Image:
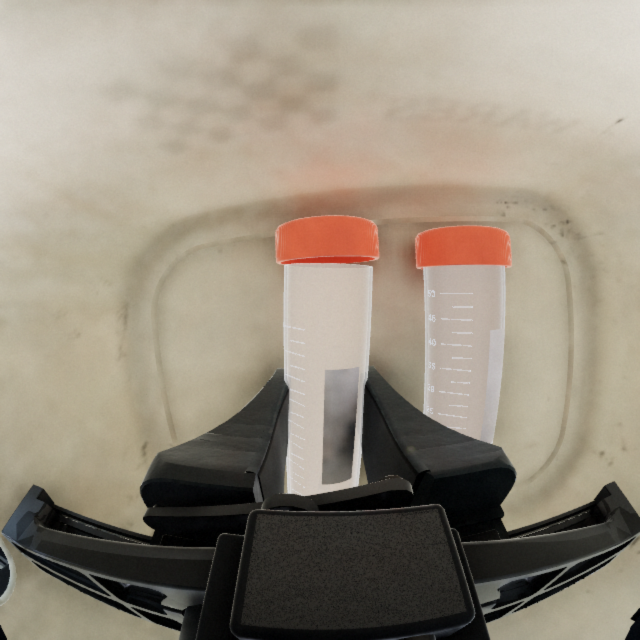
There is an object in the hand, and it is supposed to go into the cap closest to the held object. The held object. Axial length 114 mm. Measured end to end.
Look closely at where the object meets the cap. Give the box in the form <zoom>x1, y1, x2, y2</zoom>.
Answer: <zoom>150, 190, 470, 510</zoom>
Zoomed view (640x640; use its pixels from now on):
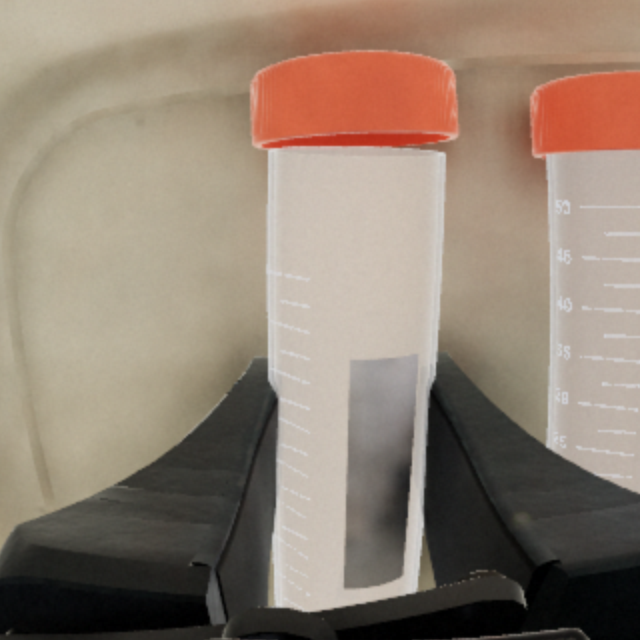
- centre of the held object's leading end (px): [357, 152]
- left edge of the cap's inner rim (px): [261, 147]
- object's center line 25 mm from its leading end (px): [353, 298]
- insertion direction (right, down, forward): [-0.05, -0.99, -0.10]
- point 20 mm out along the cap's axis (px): [361, 259]
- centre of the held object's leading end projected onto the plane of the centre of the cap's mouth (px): [356, 141]
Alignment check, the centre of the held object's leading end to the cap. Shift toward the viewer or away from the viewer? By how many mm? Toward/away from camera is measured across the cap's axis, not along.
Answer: Unclear from this view: probably between 9.0 mm toward and 9.0 mm away. I'd look again from closer, or from another side.
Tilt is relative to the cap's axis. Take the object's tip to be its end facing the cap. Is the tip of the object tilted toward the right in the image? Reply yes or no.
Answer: yes
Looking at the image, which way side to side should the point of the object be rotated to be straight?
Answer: Left
